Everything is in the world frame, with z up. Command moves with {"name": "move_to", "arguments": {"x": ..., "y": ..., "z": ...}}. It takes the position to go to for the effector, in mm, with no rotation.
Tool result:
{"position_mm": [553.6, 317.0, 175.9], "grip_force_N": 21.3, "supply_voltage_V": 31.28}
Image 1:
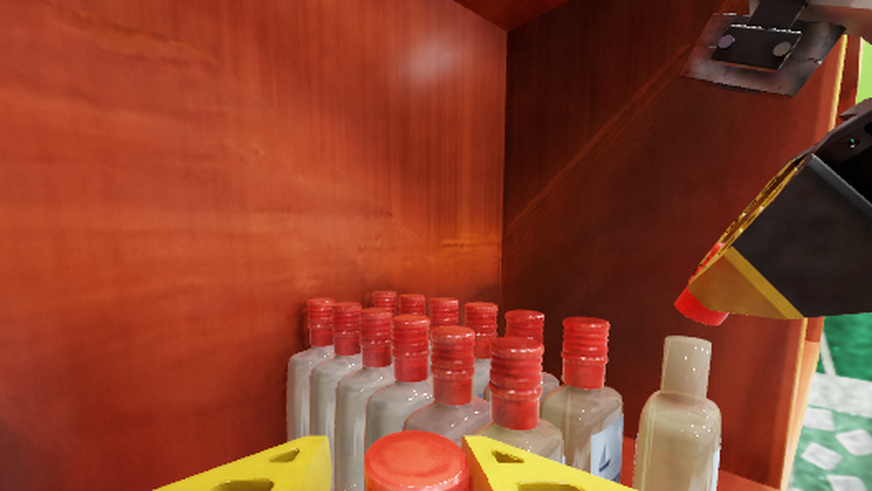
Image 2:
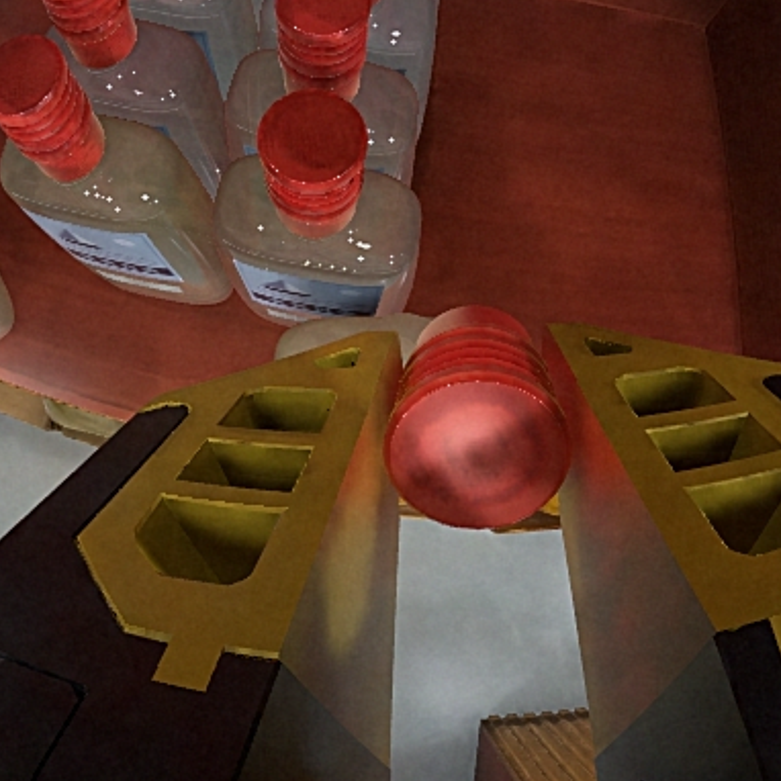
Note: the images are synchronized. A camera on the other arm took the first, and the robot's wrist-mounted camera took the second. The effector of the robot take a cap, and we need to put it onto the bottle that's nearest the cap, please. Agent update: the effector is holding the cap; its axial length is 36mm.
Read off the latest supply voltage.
31.28 V
